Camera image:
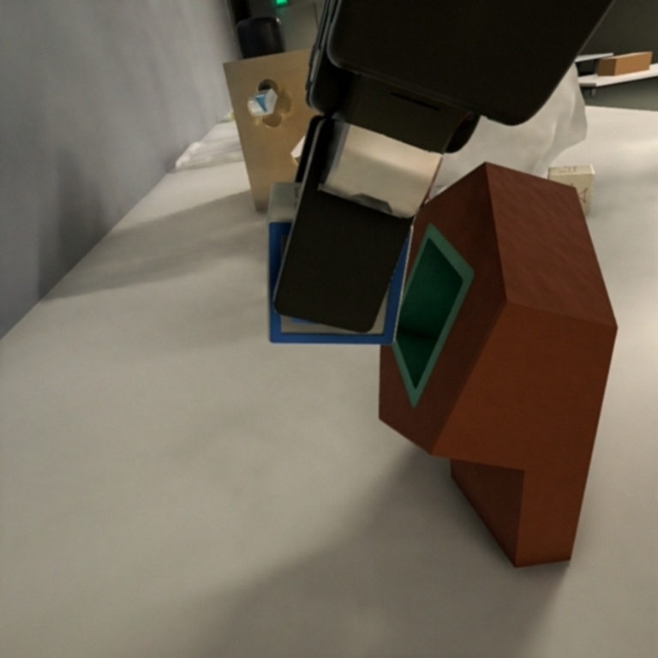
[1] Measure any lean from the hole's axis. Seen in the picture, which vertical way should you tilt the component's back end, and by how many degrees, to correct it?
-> Up, 11°
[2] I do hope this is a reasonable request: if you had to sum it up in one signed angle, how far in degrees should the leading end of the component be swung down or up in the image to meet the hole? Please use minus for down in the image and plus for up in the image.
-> -11°
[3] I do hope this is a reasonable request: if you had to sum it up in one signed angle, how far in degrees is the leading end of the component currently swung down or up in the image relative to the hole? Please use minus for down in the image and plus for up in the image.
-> +11°
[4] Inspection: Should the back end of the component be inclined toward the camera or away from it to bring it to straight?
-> The back end should be inclined 3° toward the camera.
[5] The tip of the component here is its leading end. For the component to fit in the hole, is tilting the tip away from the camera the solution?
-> Yes
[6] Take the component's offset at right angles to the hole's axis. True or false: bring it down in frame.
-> True
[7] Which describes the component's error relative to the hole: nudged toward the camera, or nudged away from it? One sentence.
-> It's nudged toward the camera.
